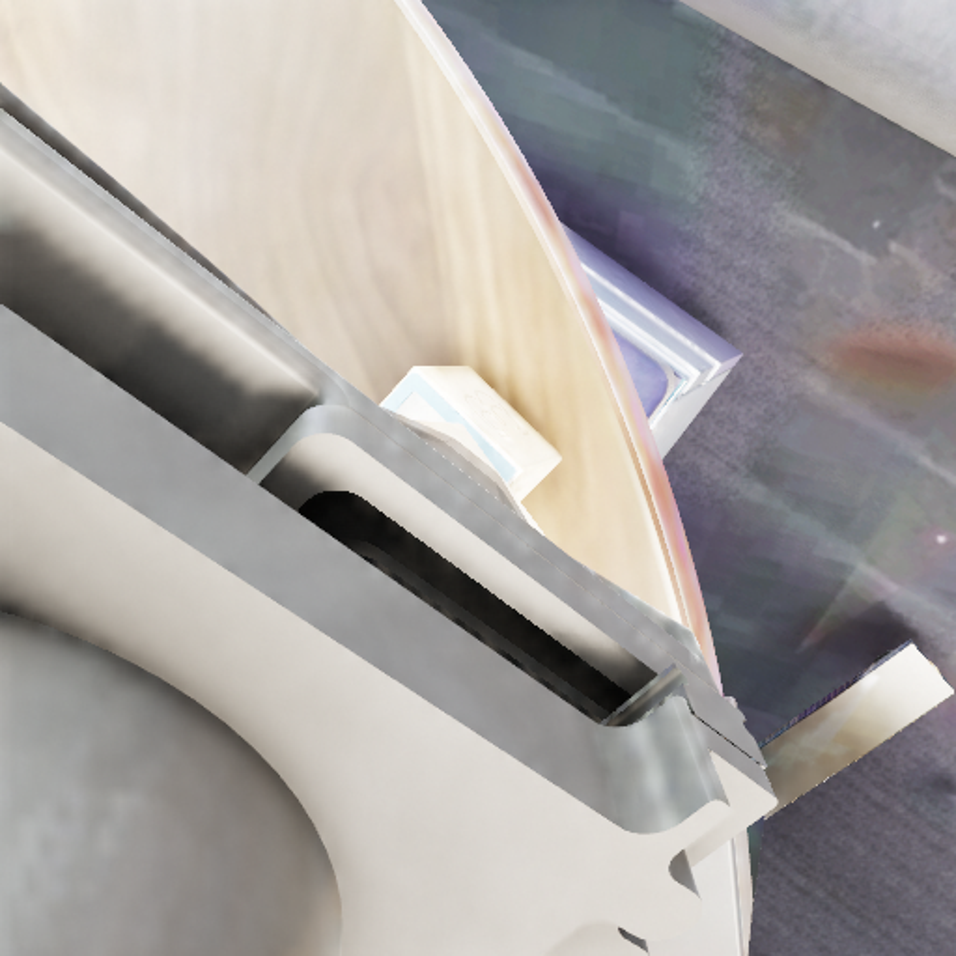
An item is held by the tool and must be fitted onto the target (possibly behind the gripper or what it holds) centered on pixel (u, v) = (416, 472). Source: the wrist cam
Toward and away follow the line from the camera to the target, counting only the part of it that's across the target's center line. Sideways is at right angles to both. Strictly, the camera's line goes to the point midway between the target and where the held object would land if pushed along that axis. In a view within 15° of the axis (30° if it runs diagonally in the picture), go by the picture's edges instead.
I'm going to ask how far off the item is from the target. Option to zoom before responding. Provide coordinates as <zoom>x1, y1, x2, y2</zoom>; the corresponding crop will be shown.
<zoom>150, 180, 660, 690</zoom>
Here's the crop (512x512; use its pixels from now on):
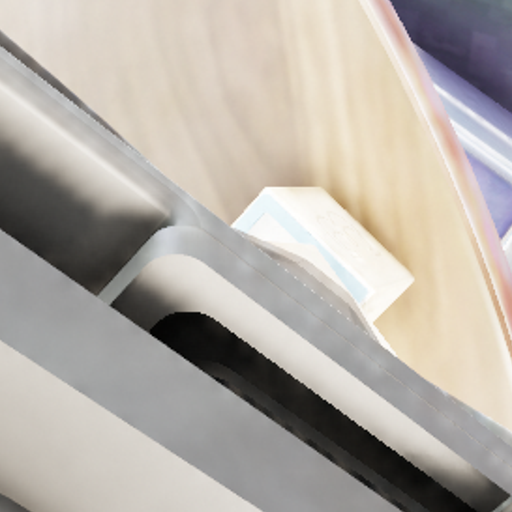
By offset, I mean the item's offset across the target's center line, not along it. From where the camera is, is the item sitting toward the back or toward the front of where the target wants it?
front
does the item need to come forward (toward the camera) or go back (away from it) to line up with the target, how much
back, 3 mm
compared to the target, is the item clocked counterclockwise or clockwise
clockwise
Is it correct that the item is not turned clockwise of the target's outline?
No
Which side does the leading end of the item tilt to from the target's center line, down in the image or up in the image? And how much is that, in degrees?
Down, 6 degrees
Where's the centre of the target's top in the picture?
(267, 293)
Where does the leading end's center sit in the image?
(303, 355)
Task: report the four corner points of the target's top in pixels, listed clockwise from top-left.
(265, 186), (370, 292), (271, 396), (173, 293)
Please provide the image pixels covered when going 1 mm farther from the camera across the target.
4.9
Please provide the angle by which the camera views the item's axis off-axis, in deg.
24 degrees
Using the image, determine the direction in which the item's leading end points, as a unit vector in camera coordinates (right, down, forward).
[0.37, -0.06, 0.93]
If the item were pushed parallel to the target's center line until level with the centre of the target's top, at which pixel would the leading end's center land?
(310, 351)
